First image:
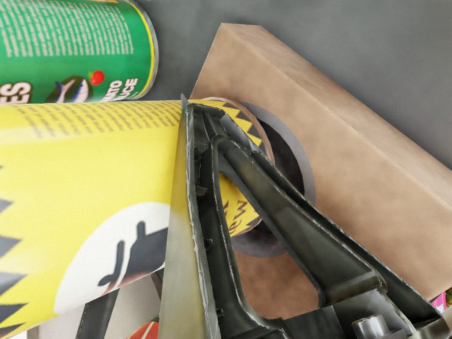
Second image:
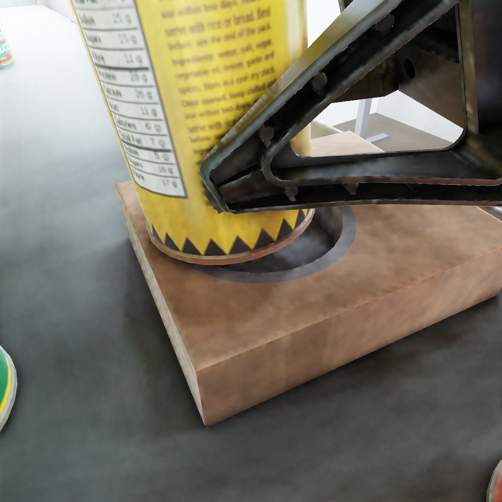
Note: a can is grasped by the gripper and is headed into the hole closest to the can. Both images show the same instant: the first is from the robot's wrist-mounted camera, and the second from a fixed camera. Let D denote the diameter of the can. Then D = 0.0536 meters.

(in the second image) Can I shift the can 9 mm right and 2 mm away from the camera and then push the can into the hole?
No. Swing the can's rear end 6° right, pivoting on its leading end. Then make that move, and slide it straight in.
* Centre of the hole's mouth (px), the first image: (240, 183)
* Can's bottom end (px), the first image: (219, 167)
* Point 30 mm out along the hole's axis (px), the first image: (186, 209)
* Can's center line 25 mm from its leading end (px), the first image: (168, 179)
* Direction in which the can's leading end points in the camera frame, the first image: [0.67, -0.16, 0.72]
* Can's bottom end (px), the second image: (230, 210)
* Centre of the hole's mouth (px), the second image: (258, 216)
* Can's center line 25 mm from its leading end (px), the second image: (216, 136)
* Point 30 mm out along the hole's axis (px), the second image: (258, 129)
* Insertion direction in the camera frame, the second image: [0.01, 0.77, 0.64]
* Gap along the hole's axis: 5 mm
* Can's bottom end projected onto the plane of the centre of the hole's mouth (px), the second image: (231, 221)
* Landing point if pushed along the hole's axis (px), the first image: (226, 164)

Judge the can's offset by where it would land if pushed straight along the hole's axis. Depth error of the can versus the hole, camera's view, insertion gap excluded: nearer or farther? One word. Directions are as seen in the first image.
farther

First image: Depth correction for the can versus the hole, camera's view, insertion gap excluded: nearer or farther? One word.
nearer
